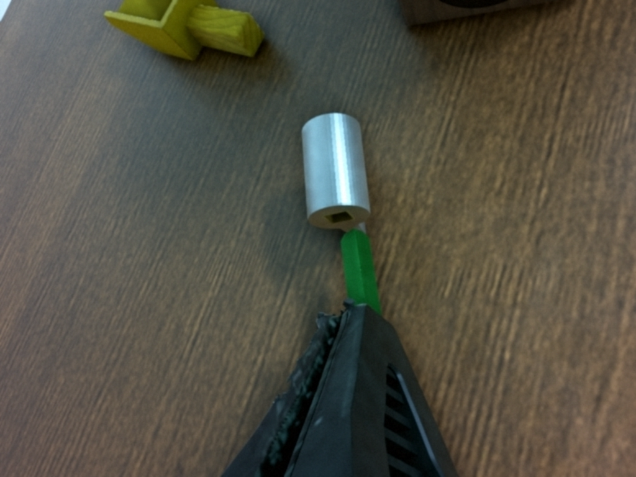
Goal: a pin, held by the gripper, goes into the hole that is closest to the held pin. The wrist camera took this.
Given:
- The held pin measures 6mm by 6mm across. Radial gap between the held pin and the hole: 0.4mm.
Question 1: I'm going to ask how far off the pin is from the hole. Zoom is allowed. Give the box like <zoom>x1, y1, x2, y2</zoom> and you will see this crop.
<zoom>280, 160, 460, 340</zoom>
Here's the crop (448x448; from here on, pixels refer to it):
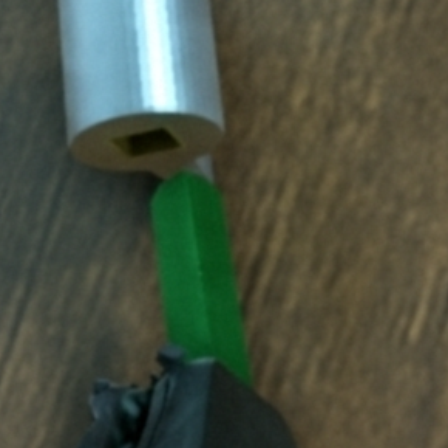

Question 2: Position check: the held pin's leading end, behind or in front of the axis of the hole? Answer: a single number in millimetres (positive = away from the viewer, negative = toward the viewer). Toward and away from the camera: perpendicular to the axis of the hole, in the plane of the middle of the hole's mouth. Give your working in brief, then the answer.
Leading end at [183, 179], hole at [146, 143]
Gap along the axis ≈ 5.0 mm
Pushed straight in, it lands at [179, 139]
Its miss has a component of 0.7 px toward the viewer
Scale that way ≈ 3.23 px/mm
Offset = 0.7 / 3.23 = 0.2 mm
Answer: -0.2

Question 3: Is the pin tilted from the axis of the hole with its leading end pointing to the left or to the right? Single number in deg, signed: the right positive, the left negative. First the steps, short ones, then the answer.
Leading end at [183, 179]
20 mm back along its center line: [206, 342]
If it were straight, that would be at [200, 352]
The difference has a component of 5.9 px to the right
At about 9.37 px/mm, that's 5.9 / 9.37 = 0.6 mm
Its tail end leans asin(0.6 / 20) = 2° that way, so its leading end points to the left
Answer: -2

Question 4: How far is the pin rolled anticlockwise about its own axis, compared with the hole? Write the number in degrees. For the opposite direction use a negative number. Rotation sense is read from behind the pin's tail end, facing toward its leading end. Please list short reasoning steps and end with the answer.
Across its leading end, its midline runs from [168, 189] to [198, 169]
Matched to the hole, that would run from [162, 185] to [204, 173]
So it's rolled about 28° anticlockwise
Answer: 28

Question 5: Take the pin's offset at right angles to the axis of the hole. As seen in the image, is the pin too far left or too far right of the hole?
Too far right

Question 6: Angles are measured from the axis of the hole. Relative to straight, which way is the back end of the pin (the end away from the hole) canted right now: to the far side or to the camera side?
Camera side

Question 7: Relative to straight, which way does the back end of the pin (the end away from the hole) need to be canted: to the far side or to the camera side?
Far side
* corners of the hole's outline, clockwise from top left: [108, 139], [164, 127], [183, 146], [129, 158]
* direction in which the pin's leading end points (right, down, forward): [-0.08, -0.86, 0.50]
